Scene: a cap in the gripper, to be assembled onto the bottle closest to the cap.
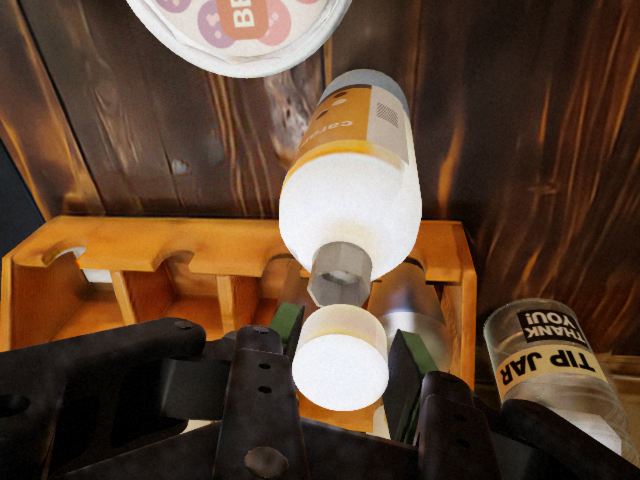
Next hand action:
Swing the cap's tail end 14° away from the camera, pivoting on its leading end. Move the cap 4 mm left. Then guide it straight on.
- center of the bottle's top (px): (338, 291)
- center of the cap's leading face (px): (343, 340)
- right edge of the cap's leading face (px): (386, 346)
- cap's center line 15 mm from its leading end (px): (340, 367)
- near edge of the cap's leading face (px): (347, 304)
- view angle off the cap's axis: 38°
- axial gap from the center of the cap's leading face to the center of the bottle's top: 26 mm
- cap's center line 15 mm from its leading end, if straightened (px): (339, 374)
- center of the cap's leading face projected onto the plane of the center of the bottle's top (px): (348, 293)
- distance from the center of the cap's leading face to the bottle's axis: 4 mm
